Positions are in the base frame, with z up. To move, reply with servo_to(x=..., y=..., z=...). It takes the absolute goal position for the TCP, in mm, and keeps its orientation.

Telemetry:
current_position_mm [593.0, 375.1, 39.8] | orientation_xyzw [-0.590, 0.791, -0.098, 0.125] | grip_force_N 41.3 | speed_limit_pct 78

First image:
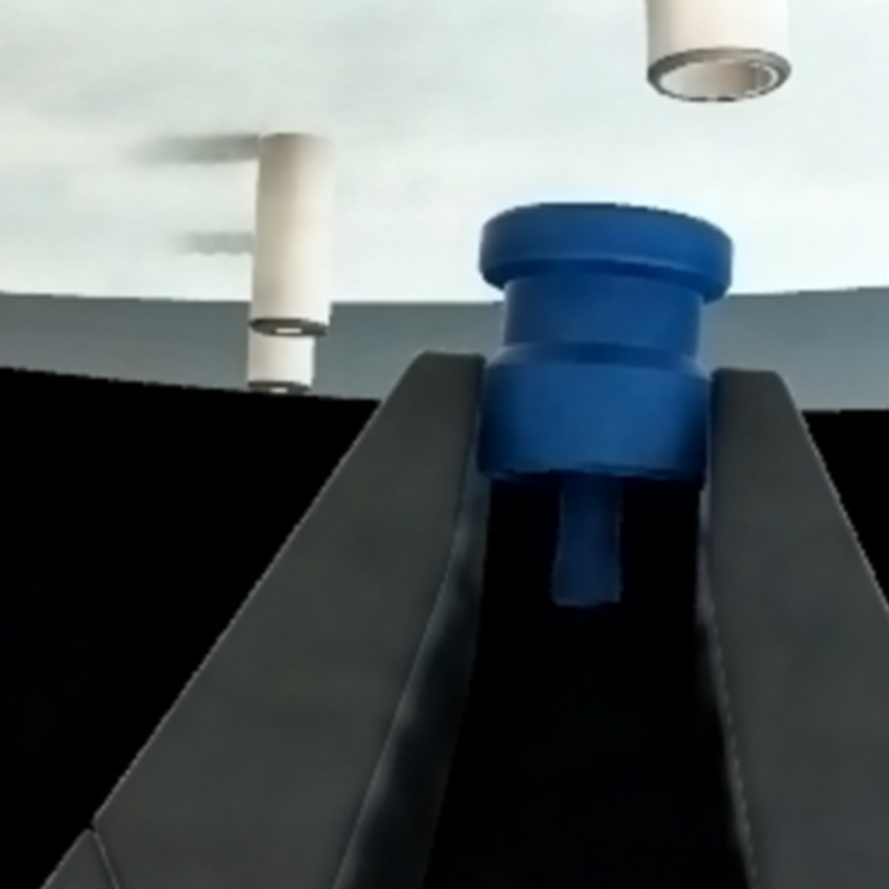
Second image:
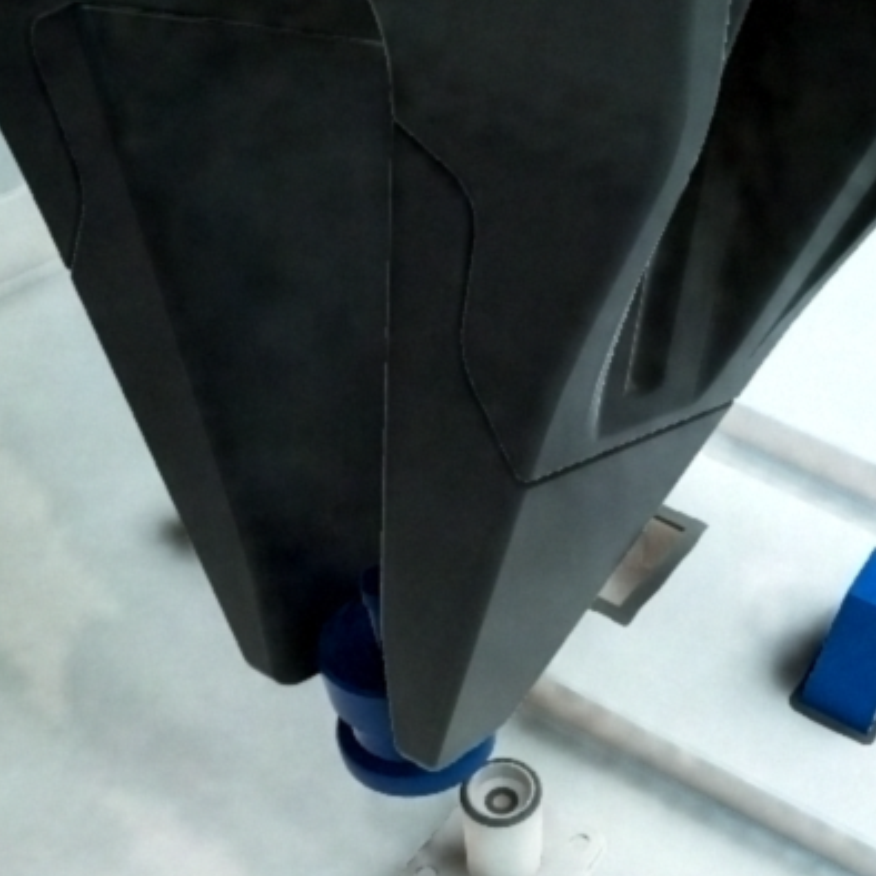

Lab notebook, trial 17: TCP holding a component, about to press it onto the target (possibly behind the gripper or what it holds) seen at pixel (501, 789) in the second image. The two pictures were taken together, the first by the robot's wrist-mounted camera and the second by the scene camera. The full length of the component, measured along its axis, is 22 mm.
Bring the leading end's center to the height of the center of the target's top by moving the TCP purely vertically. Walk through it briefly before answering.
Now at [593.0, 375.1, 39.8]
Move by [0.0, 0.0, -8.0]
x: 593.0 + 0.0 = 593.0
y: 375.1 + 0.0 = 375.1
z: 39.8 - 8.0 = 31.8
So: servo_to(x=593.0, y=375.1, z=31.8)
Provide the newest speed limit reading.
78%
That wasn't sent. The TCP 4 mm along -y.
servo_to(x=593.0, y=371.1, z=39.8)
